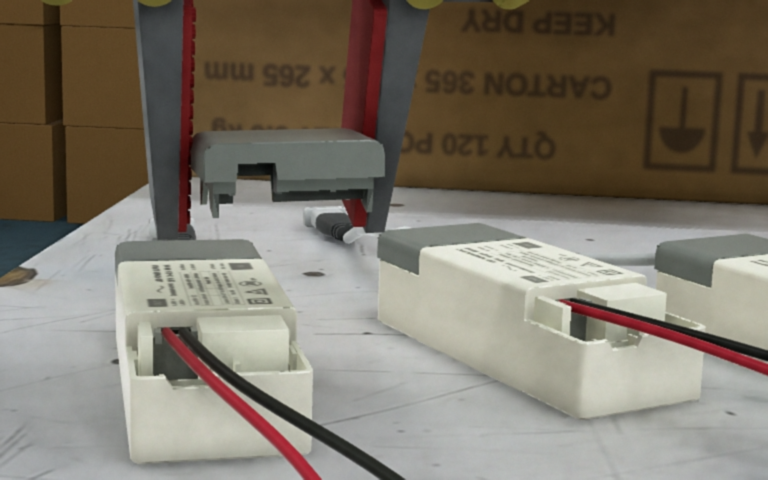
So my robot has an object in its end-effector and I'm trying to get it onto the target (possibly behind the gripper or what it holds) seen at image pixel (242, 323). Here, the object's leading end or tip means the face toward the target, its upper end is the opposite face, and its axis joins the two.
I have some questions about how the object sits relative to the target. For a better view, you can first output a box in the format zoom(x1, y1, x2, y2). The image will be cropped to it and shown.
zoom(150, 100, 420, 370)
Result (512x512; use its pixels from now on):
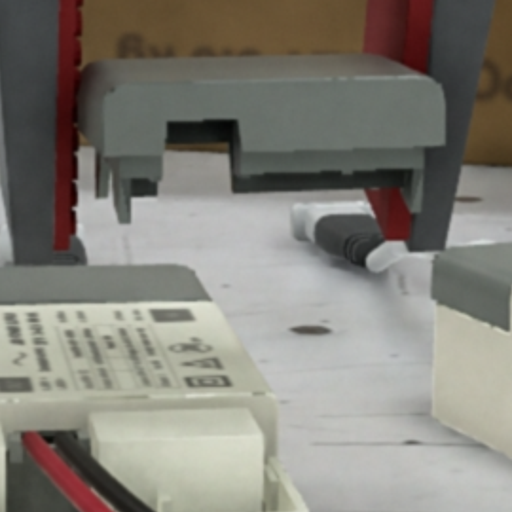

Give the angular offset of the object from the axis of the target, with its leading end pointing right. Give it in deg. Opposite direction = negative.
1

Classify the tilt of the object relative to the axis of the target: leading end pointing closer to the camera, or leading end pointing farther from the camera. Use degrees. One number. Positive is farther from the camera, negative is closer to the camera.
-1

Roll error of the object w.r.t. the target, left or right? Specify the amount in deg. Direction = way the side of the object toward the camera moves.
1° right

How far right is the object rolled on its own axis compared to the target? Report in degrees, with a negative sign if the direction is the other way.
1

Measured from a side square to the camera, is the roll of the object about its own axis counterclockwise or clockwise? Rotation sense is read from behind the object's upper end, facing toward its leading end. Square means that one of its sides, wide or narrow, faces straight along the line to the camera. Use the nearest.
Counterclockwise

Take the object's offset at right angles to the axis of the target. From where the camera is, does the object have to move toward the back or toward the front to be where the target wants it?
front

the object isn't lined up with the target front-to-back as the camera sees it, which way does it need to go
forward, toward the camera

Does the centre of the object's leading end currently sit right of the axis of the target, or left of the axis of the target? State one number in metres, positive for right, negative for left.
0.0093

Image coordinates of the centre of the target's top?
(176, 423)

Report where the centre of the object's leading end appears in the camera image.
(255, 208)

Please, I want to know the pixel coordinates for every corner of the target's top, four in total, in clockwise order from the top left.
(87, 412), (249, 407), (266, 434), (98, 440)

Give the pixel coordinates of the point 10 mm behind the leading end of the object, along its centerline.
(254, 126)

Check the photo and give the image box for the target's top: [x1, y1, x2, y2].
[87, 407, 266, 440]

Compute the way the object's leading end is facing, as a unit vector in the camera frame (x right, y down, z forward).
[-0.01, 0.98, 0.19]

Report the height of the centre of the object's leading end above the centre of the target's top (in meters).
0.0263

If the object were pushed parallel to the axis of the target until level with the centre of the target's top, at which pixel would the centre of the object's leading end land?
(252, 420)

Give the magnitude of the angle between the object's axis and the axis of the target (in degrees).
1
